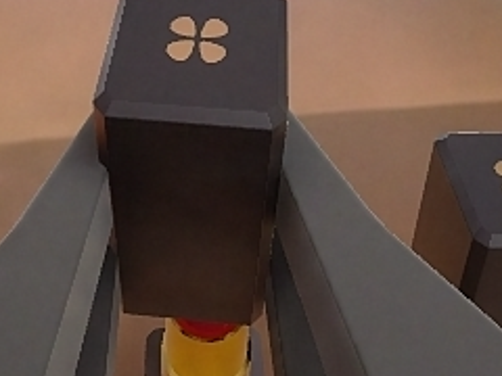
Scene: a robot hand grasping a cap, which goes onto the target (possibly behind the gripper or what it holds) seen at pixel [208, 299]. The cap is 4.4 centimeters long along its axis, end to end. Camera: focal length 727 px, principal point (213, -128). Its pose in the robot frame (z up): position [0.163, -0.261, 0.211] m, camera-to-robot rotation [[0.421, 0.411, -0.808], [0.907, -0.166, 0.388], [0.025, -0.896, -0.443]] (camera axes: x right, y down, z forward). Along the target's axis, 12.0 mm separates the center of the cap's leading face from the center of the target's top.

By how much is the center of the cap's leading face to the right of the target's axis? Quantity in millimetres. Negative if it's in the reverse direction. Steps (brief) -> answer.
Bottom at (194, 245), target at (208, 299)
Gap along the axis ≈ 12.0 mm
Pushed straight on, it lands at (193, 296)
Its miss has a component of 15.2 px to the left
Scale that way ≈ 6.46 px/mm
Offset = 15.2 / 6.46 = 2.4 mm
Answer: -2.4
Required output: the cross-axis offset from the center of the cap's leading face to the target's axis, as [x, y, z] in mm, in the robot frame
[1.3, 2.0, 0.0]
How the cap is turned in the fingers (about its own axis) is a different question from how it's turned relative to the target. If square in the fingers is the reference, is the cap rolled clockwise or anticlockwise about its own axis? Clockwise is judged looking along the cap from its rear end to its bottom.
Clockwise
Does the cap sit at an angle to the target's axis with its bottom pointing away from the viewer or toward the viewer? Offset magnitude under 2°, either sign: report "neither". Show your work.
If it were straight, the cap would be seen about 37° from end-on
It's seen about 28° from end-on
Its rear end leans 37 - 28 = 9° toward the viewer, so its bottom points away from the viewer
Answer: Away
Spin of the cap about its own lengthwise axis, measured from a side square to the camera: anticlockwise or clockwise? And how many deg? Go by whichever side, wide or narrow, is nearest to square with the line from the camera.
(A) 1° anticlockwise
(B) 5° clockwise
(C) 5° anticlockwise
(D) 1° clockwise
B
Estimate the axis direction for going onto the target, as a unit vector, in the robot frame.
[0.00, 0.00, -1.00]
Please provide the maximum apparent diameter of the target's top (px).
85
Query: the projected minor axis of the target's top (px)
81
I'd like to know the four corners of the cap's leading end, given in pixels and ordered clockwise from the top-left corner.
(136, 175), (265, 186), (262, 327), (111, 312)
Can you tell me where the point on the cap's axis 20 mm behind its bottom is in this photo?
(195, 164)
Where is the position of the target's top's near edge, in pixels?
(207, 342)
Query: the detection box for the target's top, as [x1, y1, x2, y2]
[165, 259, 250, 342]
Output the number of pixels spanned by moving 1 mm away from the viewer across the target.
6.3
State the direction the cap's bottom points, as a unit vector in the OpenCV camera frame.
[-0.02, 0.82, 0.57]
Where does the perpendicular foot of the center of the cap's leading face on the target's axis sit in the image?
(210, 247)
